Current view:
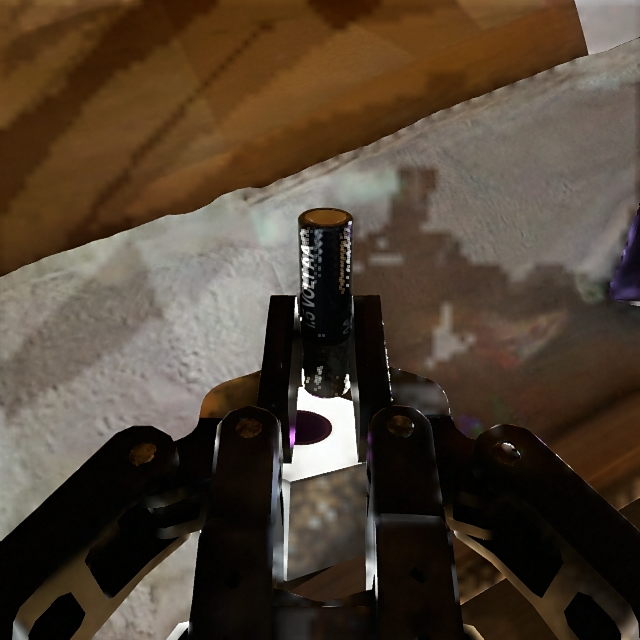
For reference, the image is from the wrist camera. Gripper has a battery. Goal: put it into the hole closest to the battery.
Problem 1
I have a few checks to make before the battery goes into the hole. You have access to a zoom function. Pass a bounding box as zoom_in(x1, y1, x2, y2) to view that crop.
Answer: zoom_in(190, 190, 490, 490)
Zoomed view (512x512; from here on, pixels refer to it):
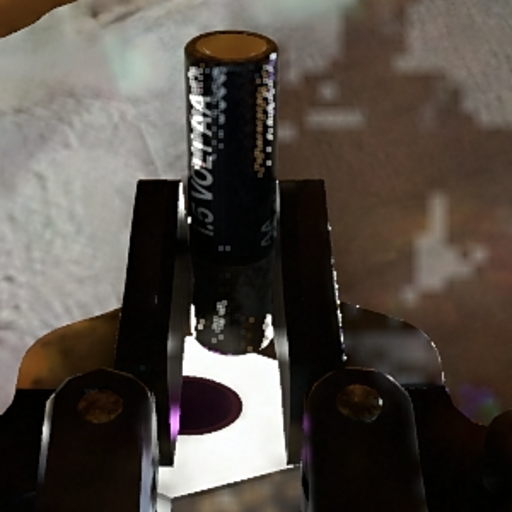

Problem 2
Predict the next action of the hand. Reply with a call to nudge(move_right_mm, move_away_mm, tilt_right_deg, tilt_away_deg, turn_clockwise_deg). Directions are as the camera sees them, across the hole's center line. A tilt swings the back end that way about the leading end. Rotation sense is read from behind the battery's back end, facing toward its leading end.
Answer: nudge(-6.8, -1.6, 1, 11, 0)

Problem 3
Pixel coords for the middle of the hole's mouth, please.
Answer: [187, 404]

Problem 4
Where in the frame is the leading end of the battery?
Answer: [232, 337]

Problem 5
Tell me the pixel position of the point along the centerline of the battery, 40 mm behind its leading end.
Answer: [241, 107]

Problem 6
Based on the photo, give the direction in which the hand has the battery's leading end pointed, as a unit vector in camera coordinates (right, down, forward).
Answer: [-0.02, 0.87, 0.50]

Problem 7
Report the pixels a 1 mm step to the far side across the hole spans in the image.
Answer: 3.1

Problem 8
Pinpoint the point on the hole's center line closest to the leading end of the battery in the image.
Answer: [189, 339]

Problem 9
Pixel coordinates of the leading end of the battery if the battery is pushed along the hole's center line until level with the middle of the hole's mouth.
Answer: [228, 401]
